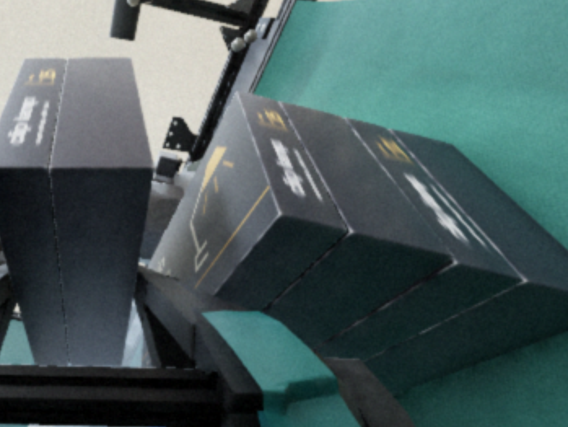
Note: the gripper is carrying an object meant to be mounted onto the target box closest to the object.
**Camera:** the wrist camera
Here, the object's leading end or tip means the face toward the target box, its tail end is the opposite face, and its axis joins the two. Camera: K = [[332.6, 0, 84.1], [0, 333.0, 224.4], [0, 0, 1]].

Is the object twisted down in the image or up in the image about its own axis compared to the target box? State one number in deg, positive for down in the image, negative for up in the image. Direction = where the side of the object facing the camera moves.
+0.4
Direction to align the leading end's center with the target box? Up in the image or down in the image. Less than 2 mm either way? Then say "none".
Down
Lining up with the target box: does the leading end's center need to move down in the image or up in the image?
Down
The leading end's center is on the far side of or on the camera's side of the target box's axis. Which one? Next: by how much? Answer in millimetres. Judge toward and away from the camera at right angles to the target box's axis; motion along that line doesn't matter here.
Hard to tell from this view: somewhere between 5.0 mm to the camera's side and 8.0 mm to the far side. I'd look again from closer, or from another side.
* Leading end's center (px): [126, 228]
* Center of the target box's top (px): [182, 252]
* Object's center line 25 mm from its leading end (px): [79, 228]
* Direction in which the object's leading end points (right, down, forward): [1.00, 0.01, -0.03]
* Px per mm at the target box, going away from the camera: 0.5
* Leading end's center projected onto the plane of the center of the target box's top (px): [185, 244]
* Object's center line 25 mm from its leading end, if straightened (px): [80, 217]
